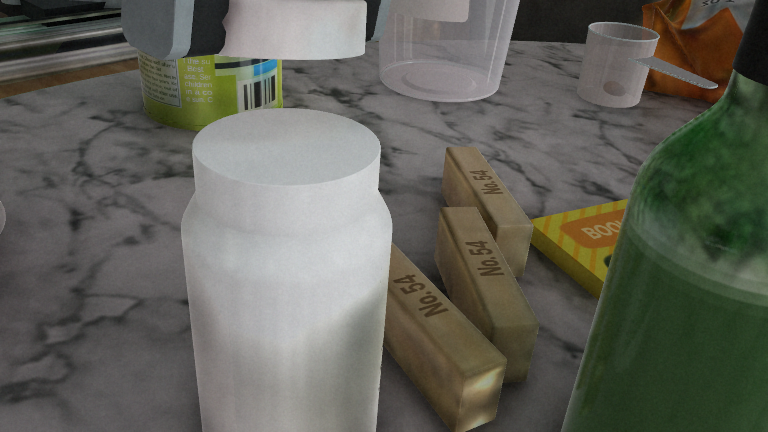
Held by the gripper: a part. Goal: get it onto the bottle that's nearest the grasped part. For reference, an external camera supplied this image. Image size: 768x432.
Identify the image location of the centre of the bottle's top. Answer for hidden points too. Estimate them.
[288, 142]
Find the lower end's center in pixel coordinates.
[273, 48]
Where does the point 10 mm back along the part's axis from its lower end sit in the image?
[273, 7]
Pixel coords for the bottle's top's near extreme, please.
[289, 186]
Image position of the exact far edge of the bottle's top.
[286, 107]
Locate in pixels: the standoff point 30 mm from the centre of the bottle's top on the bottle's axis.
[286, 2]
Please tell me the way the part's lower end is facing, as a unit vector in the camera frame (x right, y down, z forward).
[-0.05, 0.94, 0.34]
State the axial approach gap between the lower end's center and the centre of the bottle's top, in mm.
10.2
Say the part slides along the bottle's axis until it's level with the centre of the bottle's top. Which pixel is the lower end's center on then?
[274, 86]
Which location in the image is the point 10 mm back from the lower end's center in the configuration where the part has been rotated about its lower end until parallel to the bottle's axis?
[273, 8]
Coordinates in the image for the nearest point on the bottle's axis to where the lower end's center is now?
[287, 98]
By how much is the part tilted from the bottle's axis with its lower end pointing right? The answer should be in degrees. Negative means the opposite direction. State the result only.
-1
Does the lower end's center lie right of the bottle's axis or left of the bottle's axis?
Left
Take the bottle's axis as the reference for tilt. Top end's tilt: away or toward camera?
away
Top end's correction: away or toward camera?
toward
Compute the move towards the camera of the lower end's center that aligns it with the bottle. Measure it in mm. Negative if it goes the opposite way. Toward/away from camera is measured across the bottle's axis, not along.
36.0
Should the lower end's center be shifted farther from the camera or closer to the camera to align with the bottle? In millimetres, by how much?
36.0 mm closer
